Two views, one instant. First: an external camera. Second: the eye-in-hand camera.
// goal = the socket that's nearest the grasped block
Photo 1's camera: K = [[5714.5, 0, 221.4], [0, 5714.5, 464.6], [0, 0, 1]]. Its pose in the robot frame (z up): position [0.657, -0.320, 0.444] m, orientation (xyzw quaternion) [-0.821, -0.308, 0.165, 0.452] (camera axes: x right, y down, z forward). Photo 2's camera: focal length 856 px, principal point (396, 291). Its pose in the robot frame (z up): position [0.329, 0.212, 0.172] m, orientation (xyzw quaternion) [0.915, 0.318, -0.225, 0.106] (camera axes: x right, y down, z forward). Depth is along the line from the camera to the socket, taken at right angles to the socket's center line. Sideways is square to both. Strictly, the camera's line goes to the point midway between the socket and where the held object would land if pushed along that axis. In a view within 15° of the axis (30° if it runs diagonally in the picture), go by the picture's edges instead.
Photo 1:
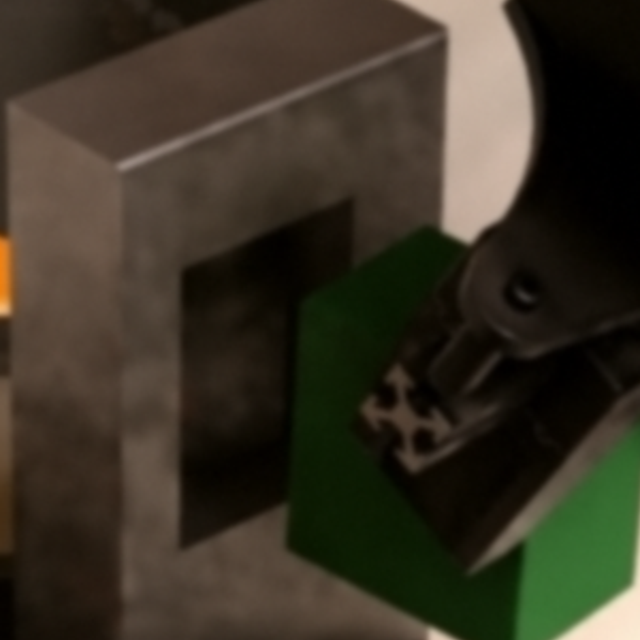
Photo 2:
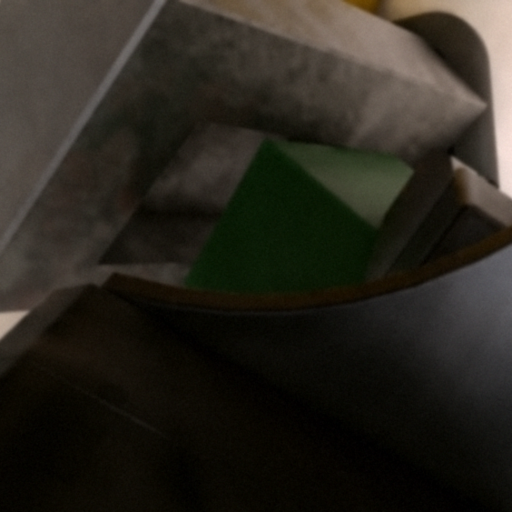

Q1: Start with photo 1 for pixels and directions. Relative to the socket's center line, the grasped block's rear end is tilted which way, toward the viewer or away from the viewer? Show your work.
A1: If it were straight, the grasped block would be seen about 51° from end-on
It's seen about 60° from end-on
Its rear end leans 60 - 51 = 9° away from the viewer, so its leading end points toward the viewer
Answer: away

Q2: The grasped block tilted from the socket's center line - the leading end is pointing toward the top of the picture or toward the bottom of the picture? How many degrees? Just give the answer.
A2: down, 4 degrees

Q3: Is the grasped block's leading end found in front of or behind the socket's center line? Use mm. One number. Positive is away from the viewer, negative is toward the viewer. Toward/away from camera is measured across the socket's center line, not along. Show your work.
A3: Photo 1: leading end at (354, 386), socket at (266, 374)
Photo 2: leading end at (295, 211), socket at (238, 202)
Let g be the gap along the axis, d the offset away from photo 1's camera, and s the offset downward in photo 1
s ≈ -4.6 mm
In photo 1 it looks 10.5 mm out along the axis: 0.77 g + 0.64 d = 10.5
In photo 2 it looks 6.2 mm across the axis (right is positive): 0.97 d - 0.24 s = 6.2
Solving: g = 9.3 mm, d = 5.3 mm
Answer: 5.3

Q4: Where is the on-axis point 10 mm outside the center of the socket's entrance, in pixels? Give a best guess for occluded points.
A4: (317, 405)

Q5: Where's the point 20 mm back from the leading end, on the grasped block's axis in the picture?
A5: (476, 448)

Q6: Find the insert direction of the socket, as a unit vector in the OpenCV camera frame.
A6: [-0.65, -0.41, 0.64]

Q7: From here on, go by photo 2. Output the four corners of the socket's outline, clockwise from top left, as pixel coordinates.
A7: (199, 120), (358, 149), (266, 260), (95, 265)

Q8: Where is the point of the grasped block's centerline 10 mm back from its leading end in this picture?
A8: (339, 249)

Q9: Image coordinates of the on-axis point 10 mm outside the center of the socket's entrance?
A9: (272, 245)

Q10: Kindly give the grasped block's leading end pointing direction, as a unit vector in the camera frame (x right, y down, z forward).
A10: [-0.73, -0.62, 0.30]

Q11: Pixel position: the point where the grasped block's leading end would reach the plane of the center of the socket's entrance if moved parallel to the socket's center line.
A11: (263, 171)

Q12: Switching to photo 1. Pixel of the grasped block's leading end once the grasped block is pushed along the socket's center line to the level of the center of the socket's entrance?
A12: (306, 357)
